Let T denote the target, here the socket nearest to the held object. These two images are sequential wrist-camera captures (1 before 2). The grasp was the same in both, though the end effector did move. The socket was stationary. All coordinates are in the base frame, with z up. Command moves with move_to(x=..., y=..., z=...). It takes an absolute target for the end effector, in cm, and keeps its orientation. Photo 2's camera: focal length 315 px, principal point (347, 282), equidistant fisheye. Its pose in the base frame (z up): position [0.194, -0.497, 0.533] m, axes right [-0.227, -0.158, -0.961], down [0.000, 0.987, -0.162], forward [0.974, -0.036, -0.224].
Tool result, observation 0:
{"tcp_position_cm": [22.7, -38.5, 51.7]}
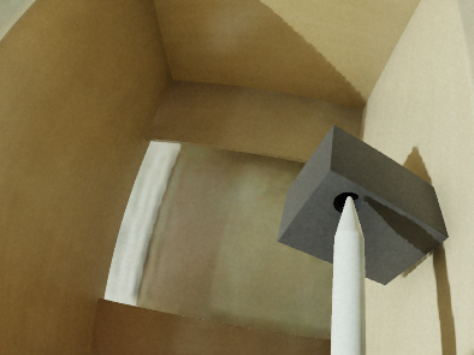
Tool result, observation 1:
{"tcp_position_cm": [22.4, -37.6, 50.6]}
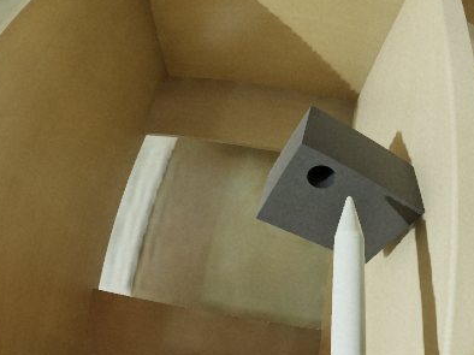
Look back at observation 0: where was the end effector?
[22.7, -38.5, 51.7]
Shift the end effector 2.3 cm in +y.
move_to(x=22.4, y=-35.3, z=50.6)
